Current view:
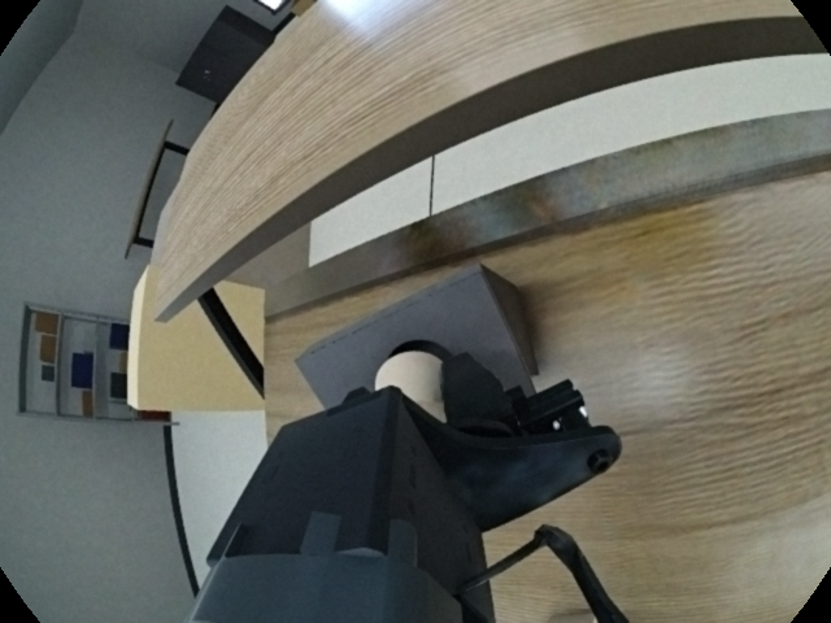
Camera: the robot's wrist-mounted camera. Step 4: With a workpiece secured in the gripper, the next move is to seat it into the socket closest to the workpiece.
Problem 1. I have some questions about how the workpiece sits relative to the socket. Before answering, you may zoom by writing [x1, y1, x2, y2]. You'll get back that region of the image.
[350, 300, 490, 440]
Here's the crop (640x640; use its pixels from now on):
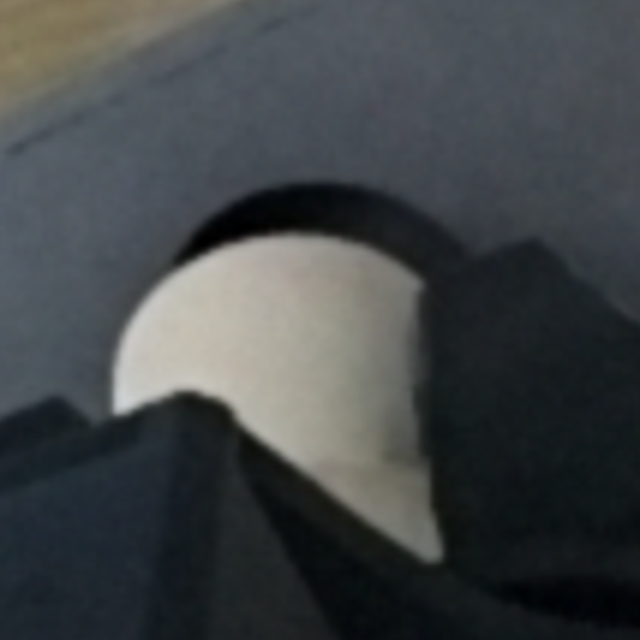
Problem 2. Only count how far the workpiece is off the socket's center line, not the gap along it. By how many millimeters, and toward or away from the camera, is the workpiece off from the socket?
1 mm toward the camera.
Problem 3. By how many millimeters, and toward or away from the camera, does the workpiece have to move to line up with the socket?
1 mm away from the camera.
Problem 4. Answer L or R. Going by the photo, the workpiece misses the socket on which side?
L
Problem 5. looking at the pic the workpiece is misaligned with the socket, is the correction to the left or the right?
to the right
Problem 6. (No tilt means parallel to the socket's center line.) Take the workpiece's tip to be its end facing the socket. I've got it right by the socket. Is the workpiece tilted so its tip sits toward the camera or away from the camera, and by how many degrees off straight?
Tip toward the camera, 4°
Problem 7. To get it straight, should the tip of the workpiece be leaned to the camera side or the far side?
Lean it 4° to the far side.
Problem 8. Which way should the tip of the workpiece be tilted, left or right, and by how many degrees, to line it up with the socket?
Right, 12 degrees
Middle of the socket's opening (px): (325, 338)
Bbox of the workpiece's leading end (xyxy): [116, 232, 457, 504]
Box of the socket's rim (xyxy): [157, 183, 495, 479]
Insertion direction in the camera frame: [0.14, -0.28, 0.95]
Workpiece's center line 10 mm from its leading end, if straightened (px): (269, 432)
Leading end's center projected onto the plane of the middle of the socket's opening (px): (305, 320)
